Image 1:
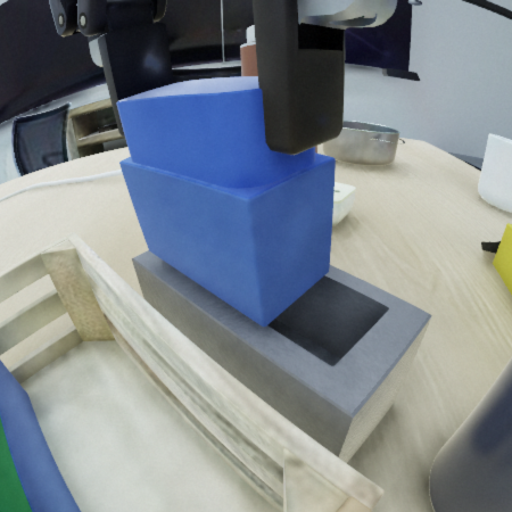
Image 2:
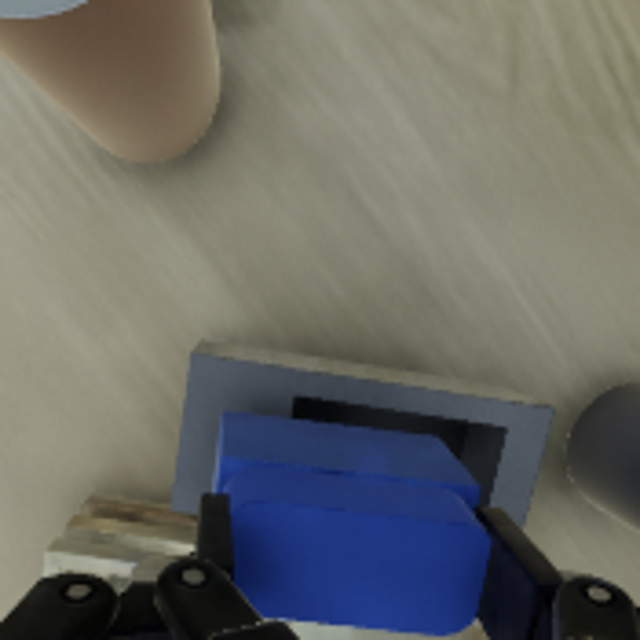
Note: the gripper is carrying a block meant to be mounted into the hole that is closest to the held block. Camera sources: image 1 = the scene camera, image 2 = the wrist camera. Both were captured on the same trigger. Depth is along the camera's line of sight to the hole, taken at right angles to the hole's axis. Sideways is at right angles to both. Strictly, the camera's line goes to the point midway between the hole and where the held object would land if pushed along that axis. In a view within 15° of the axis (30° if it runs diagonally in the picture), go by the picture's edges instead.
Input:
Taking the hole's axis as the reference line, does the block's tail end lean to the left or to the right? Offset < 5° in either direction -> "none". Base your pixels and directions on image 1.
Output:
none

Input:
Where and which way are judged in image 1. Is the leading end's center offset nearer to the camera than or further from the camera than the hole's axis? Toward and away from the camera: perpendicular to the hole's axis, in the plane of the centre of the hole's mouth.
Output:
Further

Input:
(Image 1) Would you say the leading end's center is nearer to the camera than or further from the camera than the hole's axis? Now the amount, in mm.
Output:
12 mm further

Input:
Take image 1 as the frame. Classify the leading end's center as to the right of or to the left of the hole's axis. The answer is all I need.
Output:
Left

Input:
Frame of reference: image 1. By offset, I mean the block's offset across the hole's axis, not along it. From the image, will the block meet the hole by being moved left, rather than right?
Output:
No

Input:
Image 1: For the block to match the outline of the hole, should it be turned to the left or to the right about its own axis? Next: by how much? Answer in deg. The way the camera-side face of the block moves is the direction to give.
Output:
1° left

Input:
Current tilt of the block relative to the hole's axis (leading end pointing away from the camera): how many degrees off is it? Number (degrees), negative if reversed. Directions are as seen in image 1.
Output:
+6
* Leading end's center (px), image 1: [229, 257]
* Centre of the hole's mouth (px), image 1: [282, 288]
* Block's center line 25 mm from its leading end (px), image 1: [217, 192]
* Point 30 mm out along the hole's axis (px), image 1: [282, 202]
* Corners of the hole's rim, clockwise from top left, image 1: [187, 274], [251, 241], [390, 308], [332, 367]
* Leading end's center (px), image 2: [322, 474]
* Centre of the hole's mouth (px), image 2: [390, 463]
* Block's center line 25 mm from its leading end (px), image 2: [334, 509]
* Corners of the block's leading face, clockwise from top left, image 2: [222, 410], [439, 436], [415, 534], [209, 510]
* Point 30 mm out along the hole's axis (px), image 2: [412, 491]
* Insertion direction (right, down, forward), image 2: [0.01, -0.26, 0.96]
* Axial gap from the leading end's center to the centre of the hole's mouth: 6 mm
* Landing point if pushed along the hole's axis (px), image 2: [320, 469]
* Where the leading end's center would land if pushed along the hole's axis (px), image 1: [230, 272]

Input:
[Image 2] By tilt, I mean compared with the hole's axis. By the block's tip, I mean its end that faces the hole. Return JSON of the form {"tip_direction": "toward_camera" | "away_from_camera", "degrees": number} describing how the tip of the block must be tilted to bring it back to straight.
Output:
{"tip_direction": "away_from_camera", "degrees": 7}

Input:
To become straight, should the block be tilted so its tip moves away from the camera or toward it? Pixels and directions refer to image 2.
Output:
It should be tilted so its tip moves away from the camera.
